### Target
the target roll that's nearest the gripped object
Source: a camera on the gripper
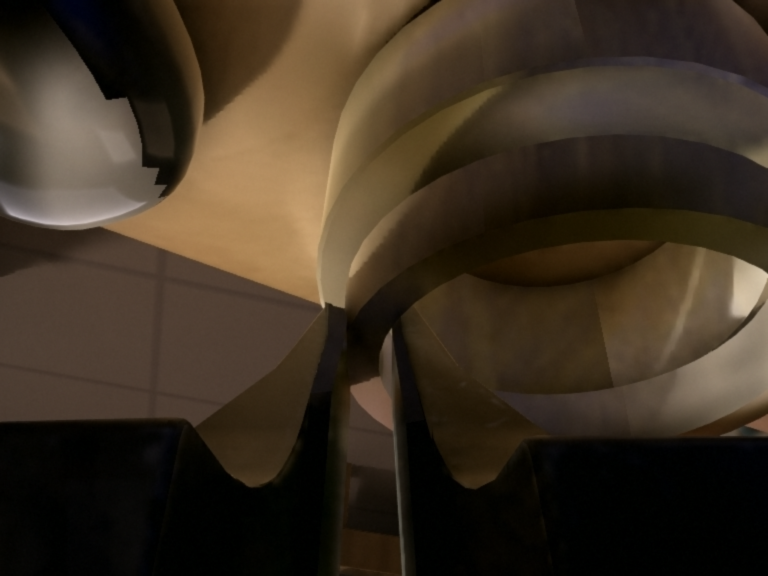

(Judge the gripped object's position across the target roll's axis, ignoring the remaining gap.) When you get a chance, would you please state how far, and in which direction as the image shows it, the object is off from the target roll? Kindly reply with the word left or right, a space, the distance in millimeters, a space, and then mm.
left 1 mm
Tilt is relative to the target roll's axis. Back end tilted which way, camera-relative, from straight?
Away from the camera.
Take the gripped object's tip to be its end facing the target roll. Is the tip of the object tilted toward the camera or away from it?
toward
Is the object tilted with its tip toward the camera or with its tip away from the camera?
It's tilted 7° with its tip toward the camera.
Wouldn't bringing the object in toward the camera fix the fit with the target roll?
No
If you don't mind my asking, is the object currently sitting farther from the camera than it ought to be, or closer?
closer
